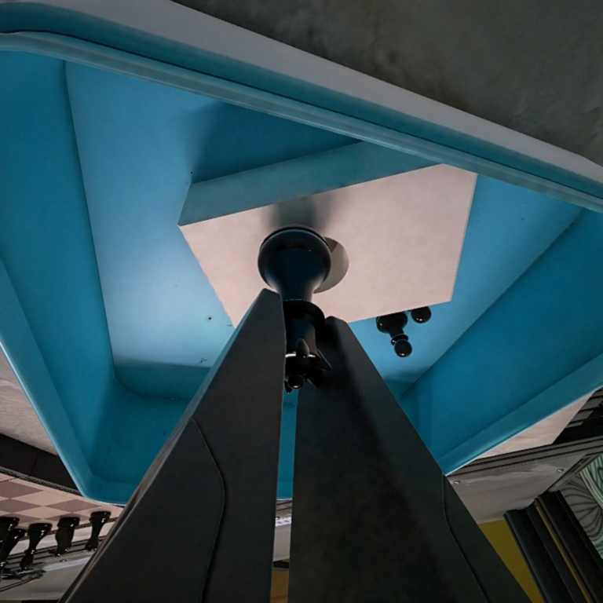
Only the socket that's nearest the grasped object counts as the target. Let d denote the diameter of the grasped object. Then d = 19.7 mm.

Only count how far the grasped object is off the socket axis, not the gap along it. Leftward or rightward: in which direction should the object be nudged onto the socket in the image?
Rightward
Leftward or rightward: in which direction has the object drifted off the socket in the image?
Leftward
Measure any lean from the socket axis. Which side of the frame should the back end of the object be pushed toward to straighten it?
Right
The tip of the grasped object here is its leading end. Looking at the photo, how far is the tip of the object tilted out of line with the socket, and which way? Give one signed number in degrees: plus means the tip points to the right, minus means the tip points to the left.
5°
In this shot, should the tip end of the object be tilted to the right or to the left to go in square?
It should be tilted to the left.
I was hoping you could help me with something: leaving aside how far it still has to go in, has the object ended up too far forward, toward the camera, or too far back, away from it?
forward
